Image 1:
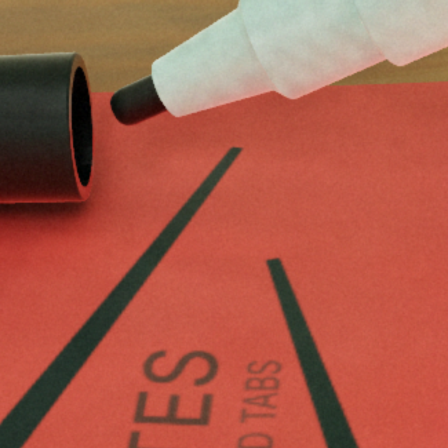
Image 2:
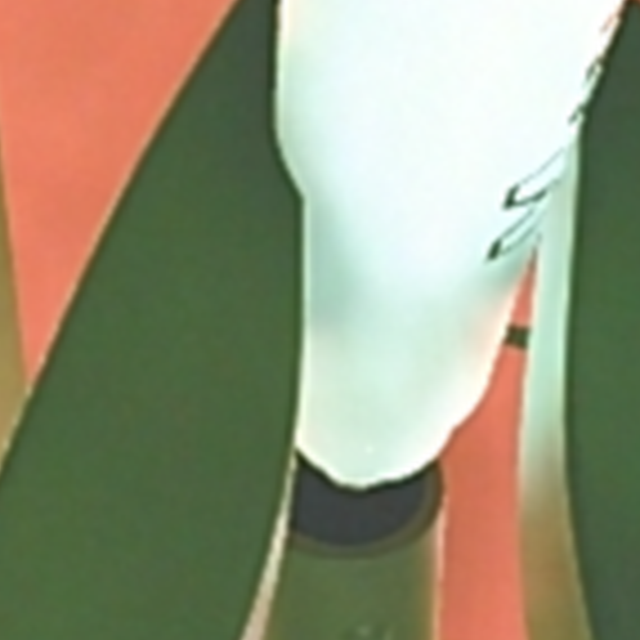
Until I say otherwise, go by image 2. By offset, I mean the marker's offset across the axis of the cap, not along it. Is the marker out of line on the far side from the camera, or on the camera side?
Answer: On the camera side, 2 mm.
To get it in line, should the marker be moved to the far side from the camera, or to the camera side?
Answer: To the far side from the camera, 2 mm.
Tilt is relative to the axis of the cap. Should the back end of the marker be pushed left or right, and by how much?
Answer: Left, 3°
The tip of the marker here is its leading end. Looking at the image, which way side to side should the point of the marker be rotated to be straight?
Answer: Right
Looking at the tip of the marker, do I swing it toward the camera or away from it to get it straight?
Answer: Toward
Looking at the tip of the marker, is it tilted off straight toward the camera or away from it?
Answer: Away
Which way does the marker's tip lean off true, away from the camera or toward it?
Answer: Away
